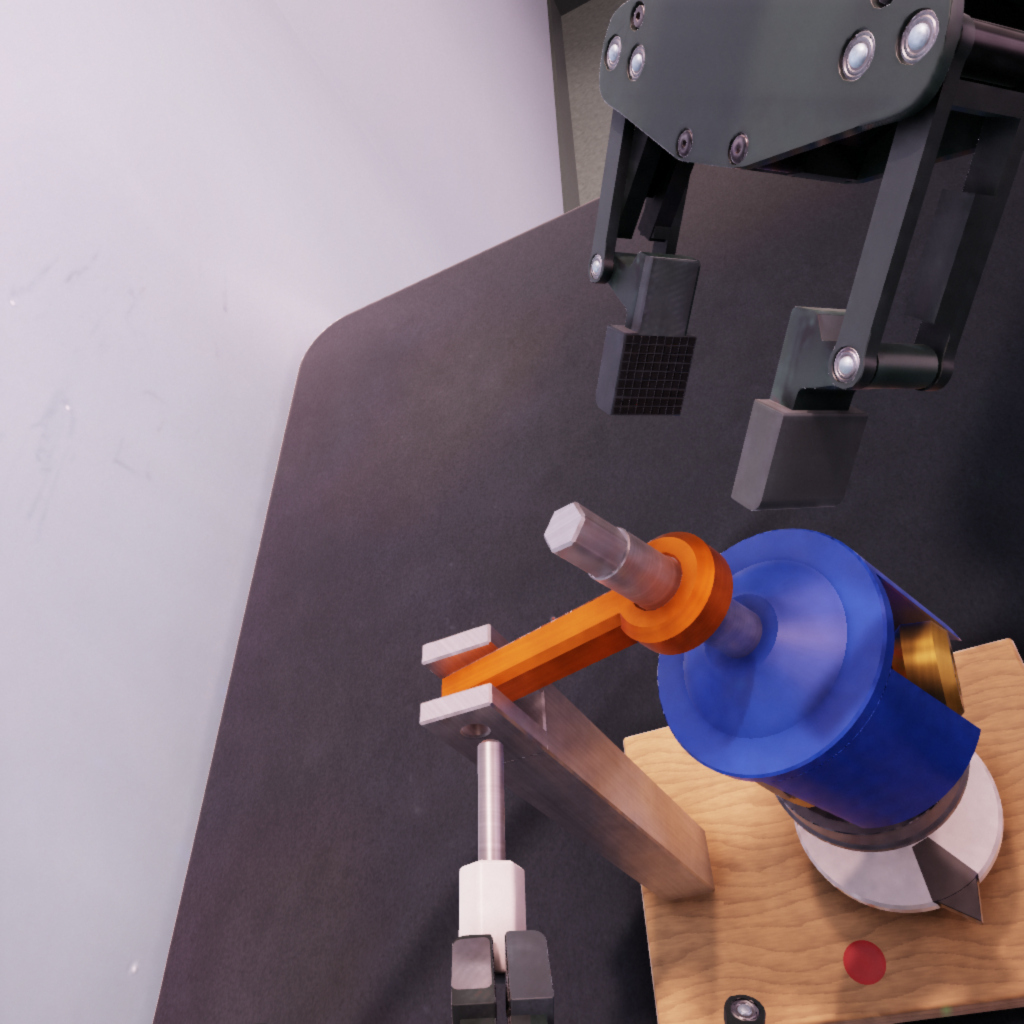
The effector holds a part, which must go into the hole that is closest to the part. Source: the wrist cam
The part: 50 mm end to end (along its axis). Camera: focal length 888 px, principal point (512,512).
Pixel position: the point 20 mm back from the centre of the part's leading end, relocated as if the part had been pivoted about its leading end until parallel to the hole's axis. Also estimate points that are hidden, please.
(491,826)

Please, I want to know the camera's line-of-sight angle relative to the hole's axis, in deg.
63.9

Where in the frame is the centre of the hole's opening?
(475,730)

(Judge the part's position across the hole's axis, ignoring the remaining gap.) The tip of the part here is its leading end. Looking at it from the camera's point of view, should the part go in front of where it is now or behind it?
behind

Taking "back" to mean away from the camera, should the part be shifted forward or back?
back

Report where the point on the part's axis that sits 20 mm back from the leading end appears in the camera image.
(491,829)

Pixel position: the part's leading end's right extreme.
(503,742)

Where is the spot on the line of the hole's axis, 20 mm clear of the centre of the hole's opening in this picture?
(475,811)

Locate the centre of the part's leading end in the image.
(490,742)

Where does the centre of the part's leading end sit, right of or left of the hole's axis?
Right

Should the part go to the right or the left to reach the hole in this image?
The left

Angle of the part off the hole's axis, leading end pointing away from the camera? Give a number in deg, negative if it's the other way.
-4.5

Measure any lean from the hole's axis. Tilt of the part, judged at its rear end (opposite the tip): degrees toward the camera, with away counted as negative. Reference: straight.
-4.5°

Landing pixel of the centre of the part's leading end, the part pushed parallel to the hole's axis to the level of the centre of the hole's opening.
(490,722)

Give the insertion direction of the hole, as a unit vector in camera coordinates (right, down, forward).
[-0.03, -0.77, 0.64]
